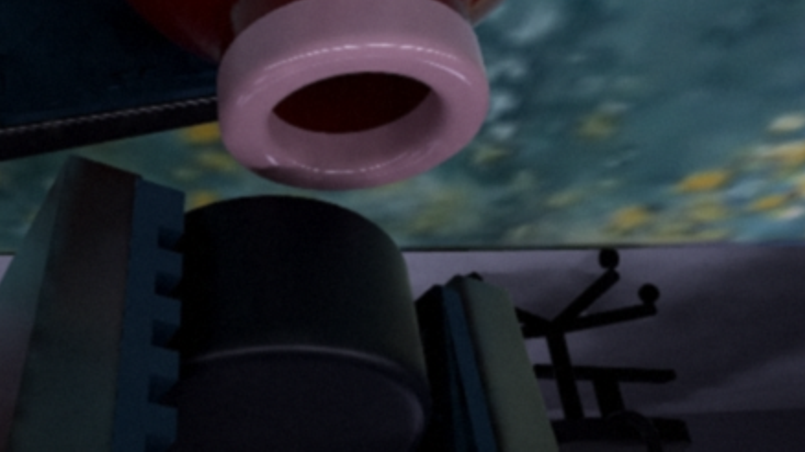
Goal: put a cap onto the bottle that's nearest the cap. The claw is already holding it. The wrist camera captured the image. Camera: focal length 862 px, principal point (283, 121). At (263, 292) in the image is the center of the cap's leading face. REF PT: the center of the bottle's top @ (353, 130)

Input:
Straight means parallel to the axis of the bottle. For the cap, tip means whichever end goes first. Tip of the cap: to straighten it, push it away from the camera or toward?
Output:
Toward
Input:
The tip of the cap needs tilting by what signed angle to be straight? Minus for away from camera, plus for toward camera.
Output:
+16°
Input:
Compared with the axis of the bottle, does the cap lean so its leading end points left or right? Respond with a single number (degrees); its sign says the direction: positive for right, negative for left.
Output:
-1
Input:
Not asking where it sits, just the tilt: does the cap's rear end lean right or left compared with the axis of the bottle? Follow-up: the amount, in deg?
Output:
right, 1°
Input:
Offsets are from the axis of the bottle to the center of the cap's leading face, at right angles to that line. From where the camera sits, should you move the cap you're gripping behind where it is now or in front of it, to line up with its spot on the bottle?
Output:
In front
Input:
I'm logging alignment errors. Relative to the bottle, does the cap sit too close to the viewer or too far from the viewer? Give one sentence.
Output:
It sits too far from the viewer.
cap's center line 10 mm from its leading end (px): (269, 393)
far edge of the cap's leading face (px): (276, 371)
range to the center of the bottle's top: 6.9 cm
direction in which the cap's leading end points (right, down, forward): [-0.07, -0.67, 0.74]
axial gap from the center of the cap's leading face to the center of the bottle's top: 7.5 mm
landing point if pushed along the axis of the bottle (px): (259, 217)
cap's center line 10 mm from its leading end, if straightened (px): (270, 406)
